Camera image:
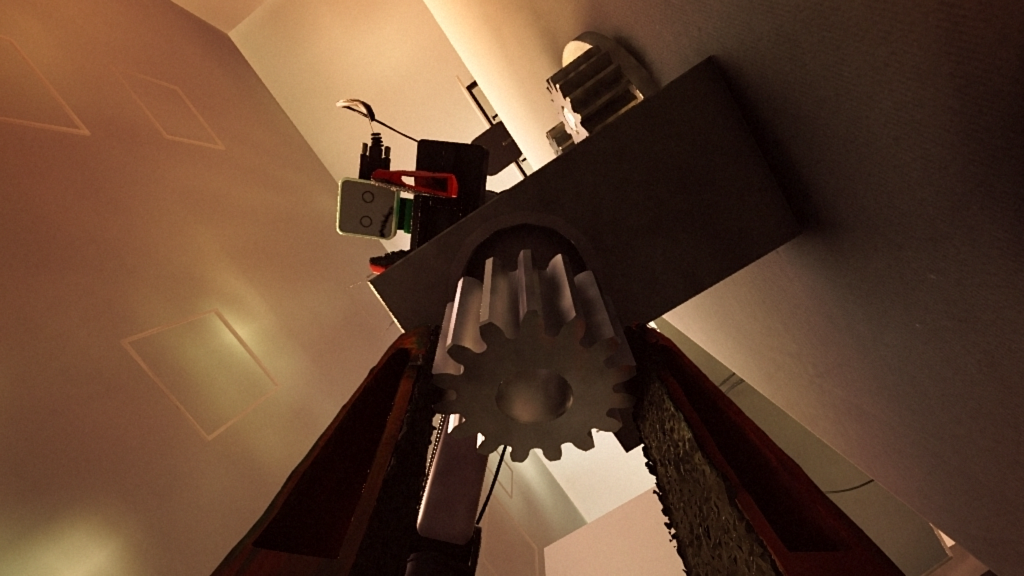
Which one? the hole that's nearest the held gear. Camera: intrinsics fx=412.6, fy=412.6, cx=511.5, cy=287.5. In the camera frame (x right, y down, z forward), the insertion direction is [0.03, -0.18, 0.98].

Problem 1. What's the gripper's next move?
Tilt the held gear's tail end 21 deg toward the top of the picture, pivoting on its leading end. Then push it straight in.

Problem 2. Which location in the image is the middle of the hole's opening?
[526, 290]

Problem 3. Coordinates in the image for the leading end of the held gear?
[529, 323]

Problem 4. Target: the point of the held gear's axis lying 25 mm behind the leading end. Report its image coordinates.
[534, 396]

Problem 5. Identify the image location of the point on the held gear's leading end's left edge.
[445, 324]

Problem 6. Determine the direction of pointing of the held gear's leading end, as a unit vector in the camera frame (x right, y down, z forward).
[-0.01, -0.52, 0.86]

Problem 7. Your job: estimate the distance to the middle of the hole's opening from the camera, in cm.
14.4 cm

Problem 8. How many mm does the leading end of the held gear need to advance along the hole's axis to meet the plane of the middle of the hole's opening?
Hard to tell when looking along the axis: roughly 37 to 53 mm. A side view would help.

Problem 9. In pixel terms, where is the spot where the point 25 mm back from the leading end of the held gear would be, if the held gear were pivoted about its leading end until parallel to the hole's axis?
[530, 358]

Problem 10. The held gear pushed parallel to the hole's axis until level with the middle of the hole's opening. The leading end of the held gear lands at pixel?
[527, 292]
